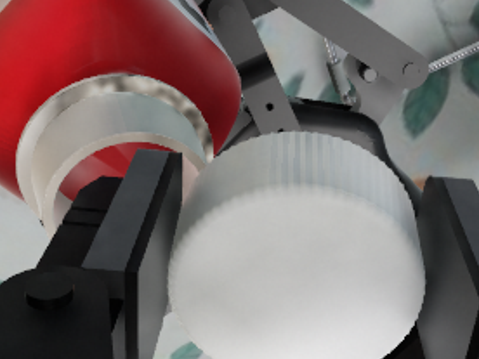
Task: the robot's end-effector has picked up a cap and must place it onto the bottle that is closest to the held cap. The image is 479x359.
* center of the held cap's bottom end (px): (297, 234)
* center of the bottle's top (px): (132, 209)
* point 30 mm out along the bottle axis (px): (164, 311)
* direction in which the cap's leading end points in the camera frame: [0.01, -0.57, 0.82]
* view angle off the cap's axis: 36°
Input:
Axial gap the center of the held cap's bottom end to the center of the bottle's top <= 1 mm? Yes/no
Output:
no
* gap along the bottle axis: 24 mm
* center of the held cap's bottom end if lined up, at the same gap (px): (157, 288)
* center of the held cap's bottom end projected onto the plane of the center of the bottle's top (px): (255, 163)
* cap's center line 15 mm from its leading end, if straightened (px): (329, 288)
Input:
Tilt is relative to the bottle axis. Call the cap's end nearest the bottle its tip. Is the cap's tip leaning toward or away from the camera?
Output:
It's leaning away from the camera.
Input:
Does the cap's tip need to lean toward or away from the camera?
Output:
It needs to lean toward the camera.
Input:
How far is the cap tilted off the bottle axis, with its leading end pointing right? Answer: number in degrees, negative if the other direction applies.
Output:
19
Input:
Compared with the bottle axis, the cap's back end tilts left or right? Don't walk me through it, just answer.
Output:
left
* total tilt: 21°
